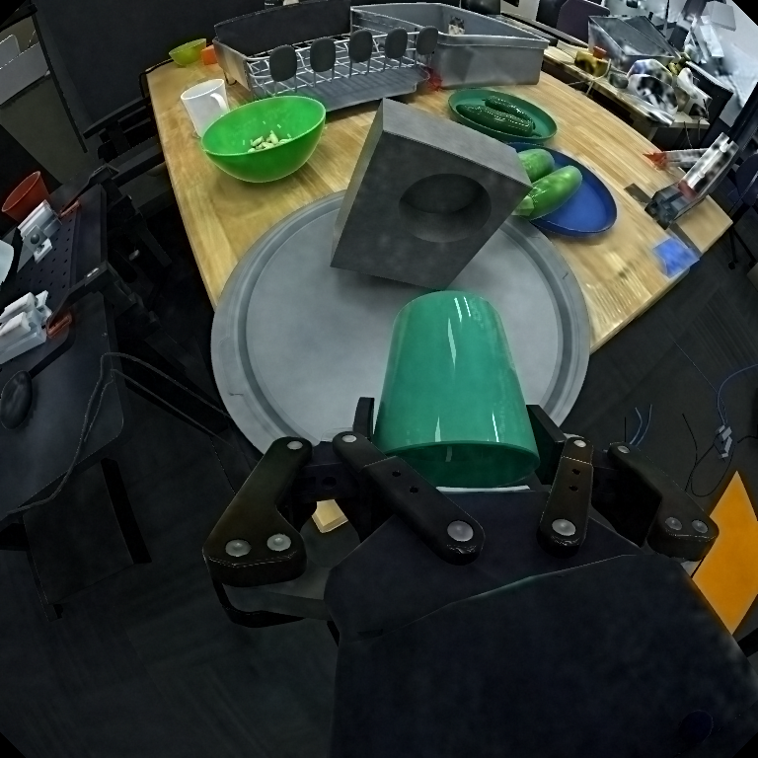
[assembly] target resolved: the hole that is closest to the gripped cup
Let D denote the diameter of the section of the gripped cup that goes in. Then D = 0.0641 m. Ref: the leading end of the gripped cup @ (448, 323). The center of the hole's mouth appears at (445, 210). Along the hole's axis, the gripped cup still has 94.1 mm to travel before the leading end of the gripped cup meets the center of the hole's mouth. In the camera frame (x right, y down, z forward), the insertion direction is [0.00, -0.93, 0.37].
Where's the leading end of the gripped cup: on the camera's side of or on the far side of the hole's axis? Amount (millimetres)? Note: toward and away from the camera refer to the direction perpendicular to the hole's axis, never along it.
Camera's side, 4 mm

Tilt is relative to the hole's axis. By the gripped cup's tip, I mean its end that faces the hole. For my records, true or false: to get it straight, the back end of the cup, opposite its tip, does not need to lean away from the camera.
False

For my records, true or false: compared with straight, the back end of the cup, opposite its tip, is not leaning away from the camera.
True

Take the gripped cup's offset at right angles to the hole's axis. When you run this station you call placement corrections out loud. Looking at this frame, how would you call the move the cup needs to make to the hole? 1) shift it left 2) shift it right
2

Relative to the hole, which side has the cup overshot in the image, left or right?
Left

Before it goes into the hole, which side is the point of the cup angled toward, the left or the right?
It's angled toward the right.

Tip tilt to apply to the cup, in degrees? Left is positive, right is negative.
+2°

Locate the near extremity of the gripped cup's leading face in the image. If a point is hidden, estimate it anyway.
(443, 288)

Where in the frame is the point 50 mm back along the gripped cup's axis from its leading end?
(451, 408)

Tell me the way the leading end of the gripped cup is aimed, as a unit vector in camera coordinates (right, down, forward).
[0.07, -0.87, 0.49]

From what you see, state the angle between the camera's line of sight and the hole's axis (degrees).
42 degrees

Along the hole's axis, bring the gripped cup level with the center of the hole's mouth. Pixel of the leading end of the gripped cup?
(434, 208)

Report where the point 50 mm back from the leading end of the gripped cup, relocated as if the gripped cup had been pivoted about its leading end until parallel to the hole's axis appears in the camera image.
(455, 413)
